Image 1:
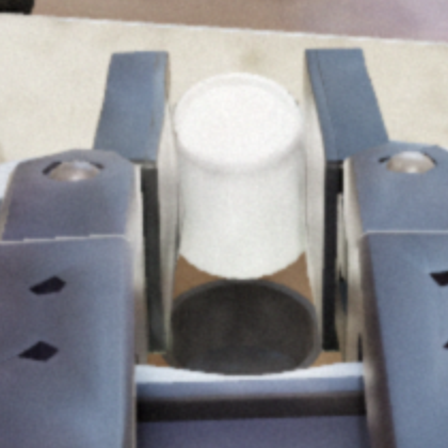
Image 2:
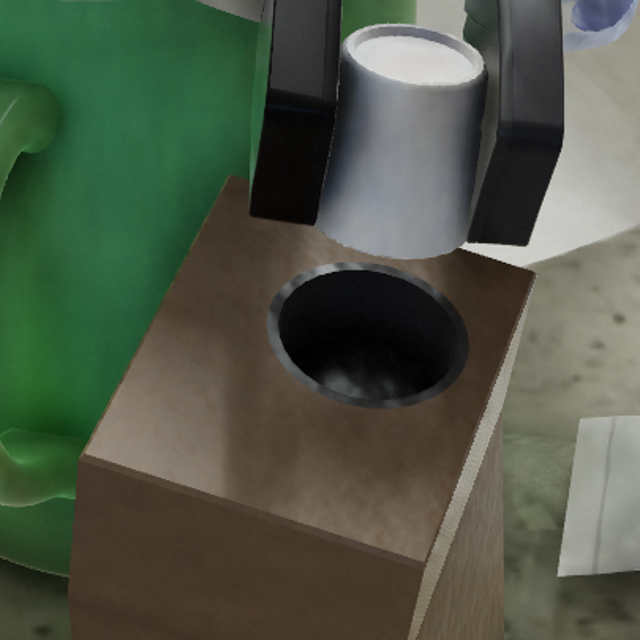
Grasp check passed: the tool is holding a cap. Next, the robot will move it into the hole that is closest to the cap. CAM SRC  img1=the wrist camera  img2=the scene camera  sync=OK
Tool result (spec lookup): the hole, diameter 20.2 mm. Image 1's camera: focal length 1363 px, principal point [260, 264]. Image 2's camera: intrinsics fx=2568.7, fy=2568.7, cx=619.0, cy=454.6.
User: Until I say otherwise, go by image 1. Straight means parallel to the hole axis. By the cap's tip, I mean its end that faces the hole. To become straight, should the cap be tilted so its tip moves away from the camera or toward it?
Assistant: It should be tilted so its tip moves toward the camera.
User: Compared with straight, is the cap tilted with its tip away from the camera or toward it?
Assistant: It's tilted with its tip away from the camera.
